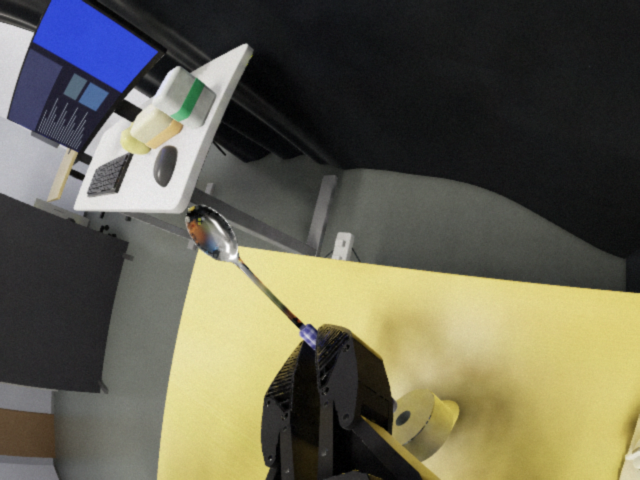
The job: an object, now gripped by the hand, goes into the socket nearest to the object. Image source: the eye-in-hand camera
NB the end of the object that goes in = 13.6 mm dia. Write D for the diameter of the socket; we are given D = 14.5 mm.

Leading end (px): [393, 410]
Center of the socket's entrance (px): [403, 418]
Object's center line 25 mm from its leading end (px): [373, 393]
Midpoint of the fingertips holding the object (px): [317, 335]
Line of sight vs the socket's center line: 58°
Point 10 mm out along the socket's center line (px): [394, 411]
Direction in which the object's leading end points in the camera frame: [0.68, 0.73, 0.09]
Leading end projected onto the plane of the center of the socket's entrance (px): [399, 415]

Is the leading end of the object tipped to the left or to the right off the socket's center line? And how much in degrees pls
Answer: 0°

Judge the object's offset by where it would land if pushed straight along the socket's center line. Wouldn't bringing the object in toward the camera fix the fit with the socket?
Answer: Yes

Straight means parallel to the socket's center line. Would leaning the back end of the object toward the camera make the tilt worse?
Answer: Yes

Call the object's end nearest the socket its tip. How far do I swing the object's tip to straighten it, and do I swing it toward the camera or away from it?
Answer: 8°, toward the camera
